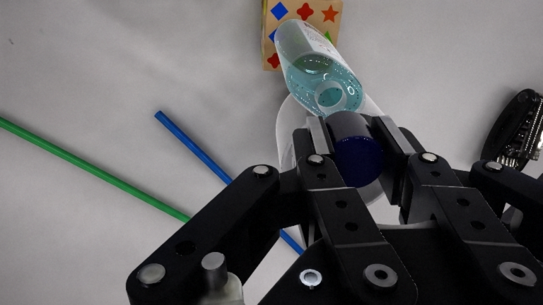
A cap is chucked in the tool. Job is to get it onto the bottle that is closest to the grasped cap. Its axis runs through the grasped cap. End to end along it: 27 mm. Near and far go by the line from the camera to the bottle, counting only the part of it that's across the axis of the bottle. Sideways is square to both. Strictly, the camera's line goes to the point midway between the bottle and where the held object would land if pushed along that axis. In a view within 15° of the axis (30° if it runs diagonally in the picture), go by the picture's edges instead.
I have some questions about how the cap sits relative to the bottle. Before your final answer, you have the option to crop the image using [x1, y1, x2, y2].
[240, 70, 380, 210]
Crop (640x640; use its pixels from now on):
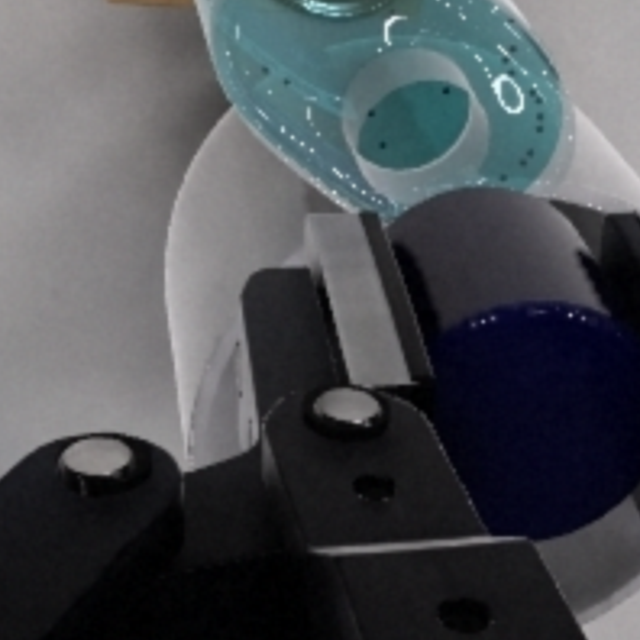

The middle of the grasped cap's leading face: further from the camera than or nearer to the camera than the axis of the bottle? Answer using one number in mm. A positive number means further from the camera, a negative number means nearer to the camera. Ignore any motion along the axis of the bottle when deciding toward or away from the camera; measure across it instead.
+3

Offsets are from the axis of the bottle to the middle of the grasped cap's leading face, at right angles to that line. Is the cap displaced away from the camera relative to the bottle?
Yes
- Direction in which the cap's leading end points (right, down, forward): [-0.02, -0.49, 0.87]
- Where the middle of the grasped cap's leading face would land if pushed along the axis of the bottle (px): [396, 144]
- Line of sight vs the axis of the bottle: 25.9 deg
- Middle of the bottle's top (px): [407, 110]

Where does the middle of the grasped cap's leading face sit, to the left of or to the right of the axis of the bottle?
Left

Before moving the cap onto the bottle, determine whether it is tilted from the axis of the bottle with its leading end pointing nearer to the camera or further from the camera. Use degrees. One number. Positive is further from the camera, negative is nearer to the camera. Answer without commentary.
+3.4

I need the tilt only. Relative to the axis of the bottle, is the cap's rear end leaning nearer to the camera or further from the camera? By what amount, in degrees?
Nearer, 3.4 deg
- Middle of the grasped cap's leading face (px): [471, 295]
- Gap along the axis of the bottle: 37 mm

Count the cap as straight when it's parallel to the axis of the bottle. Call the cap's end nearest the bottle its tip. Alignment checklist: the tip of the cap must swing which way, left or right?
left

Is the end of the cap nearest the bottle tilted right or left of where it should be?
right
